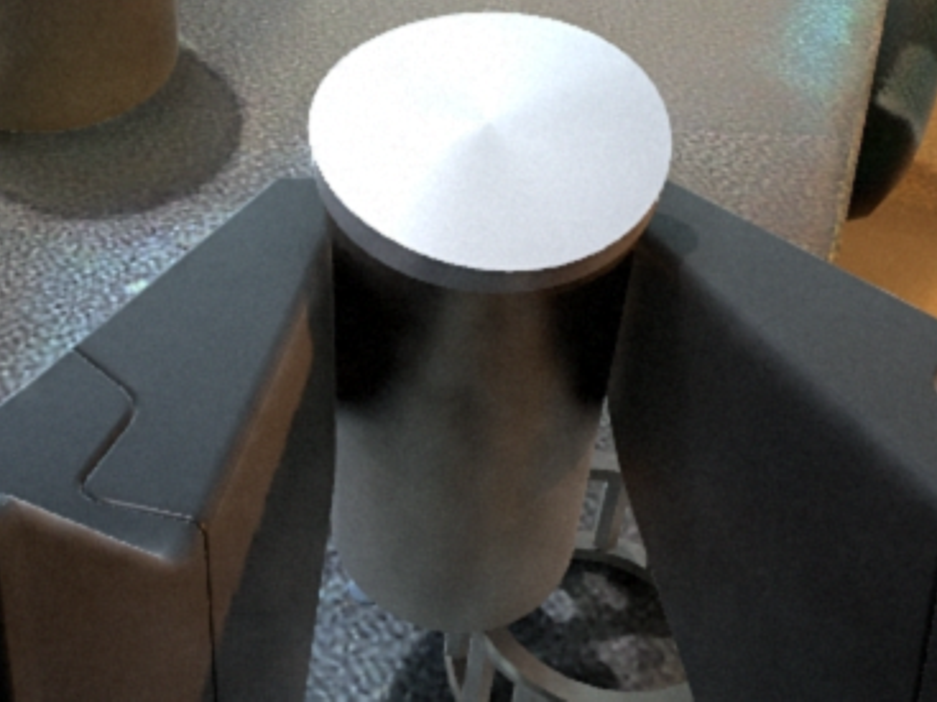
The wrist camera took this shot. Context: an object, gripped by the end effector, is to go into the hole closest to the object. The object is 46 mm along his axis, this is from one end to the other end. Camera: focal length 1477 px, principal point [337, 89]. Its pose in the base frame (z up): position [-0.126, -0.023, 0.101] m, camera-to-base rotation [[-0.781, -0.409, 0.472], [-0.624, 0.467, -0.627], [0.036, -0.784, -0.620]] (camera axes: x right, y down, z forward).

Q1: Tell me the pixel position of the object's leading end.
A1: [452, 520]

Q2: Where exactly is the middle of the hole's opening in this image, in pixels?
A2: [610, 572]

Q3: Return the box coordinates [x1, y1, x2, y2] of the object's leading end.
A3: [331, 416, 575, 636]

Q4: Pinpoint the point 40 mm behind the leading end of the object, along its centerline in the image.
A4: [482, 188]

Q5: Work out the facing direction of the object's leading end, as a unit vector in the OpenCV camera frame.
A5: [0.01, 0.72, 0.69]

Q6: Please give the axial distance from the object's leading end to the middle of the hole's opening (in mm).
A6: 1 mm

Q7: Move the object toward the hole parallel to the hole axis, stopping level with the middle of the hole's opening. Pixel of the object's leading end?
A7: [451, 528]

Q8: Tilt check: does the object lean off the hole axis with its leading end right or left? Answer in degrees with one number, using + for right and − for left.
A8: 1

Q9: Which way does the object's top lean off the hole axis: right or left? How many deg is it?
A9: left, 1°

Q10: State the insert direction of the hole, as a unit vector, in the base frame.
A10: [0.00, 0.00, -1.00]

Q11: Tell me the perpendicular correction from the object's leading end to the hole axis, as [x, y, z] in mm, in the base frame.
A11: [-12.2, -4.8, 0.0]

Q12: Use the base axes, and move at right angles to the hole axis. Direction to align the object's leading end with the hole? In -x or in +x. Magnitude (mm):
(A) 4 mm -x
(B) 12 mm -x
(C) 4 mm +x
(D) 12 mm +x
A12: B

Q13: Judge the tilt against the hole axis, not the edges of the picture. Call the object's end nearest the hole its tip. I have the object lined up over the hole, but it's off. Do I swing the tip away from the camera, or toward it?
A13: Toward the camera.
